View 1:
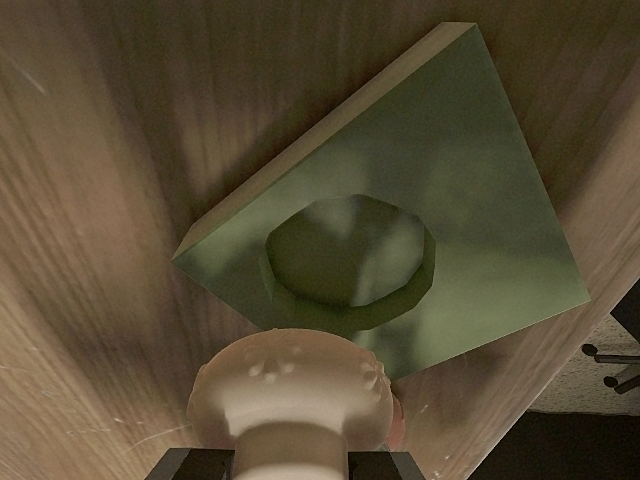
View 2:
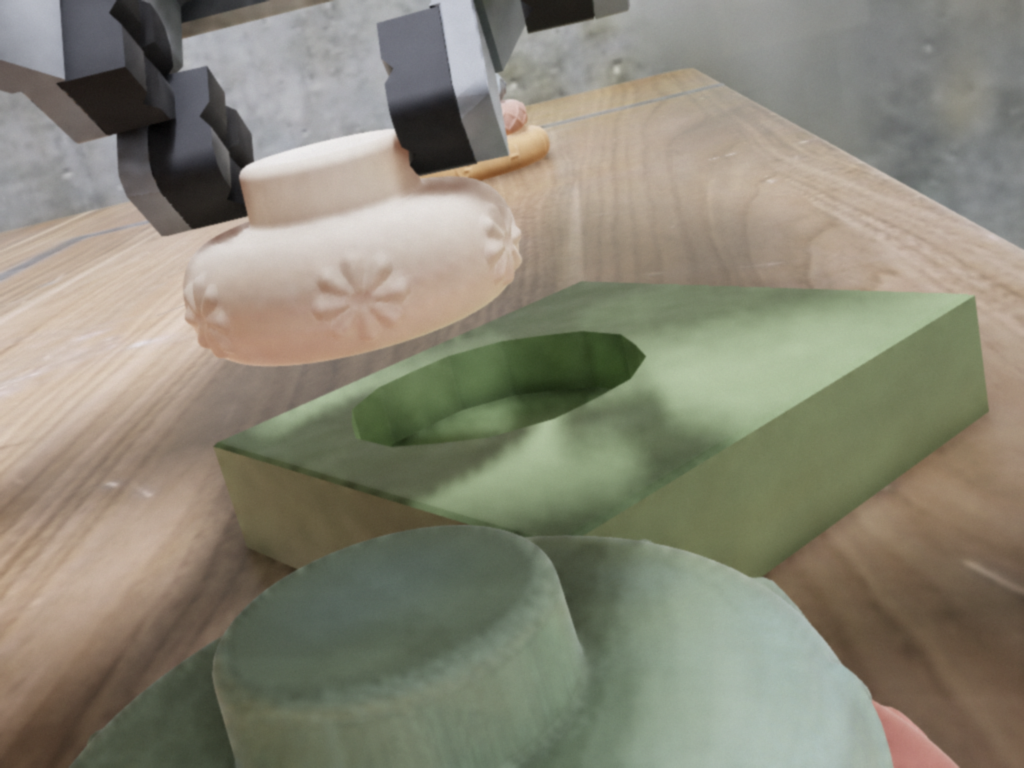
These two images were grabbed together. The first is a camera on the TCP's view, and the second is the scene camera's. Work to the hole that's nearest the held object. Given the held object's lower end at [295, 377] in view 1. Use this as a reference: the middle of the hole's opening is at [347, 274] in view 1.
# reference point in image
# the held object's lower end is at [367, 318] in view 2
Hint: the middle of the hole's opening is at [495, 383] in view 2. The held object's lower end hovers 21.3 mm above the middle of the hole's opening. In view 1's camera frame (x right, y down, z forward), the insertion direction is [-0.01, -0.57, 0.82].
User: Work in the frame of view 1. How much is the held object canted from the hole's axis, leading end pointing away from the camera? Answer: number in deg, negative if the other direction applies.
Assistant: -1

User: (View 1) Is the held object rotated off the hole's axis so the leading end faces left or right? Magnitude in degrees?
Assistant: 1° left

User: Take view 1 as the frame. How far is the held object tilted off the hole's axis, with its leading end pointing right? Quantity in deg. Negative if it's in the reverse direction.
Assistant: -1

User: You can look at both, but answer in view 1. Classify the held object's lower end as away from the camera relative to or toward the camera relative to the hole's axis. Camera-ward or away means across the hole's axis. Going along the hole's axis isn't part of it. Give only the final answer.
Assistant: away
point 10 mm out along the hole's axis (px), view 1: [350, 297]
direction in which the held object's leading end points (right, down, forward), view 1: [-0.02, -0.58, 0.82]
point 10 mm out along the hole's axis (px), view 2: [481, 330]
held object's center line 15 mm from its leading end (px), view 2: [342, 226]
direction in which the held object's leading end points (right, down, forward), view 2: [0.22, 0.93, 0.31]
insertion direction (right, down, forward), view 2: [0.23, 0.93, 0.29]
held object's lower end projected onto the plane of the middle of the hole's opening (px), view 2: [402, 443]
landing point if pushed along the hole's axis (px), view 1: [298, 319]
